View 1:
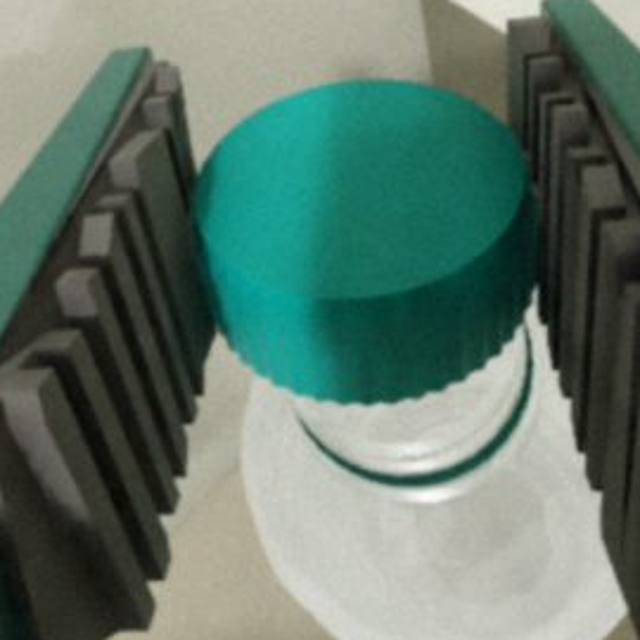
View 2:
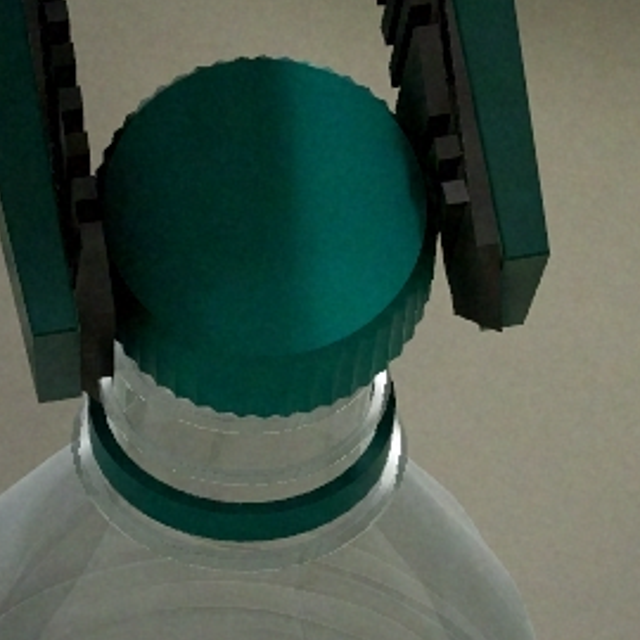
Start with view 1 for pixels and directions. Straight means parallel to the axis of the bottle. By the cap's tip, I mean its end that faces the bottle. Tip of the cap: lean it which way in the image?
Right
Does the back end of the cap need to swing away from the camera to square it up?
No
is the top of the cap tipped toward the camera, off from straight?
no
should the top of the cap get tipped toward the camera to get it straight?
yes
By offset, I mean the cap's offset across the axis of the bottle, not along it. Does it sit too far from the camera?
Yes.
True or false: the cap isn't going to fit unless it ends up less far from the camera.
True
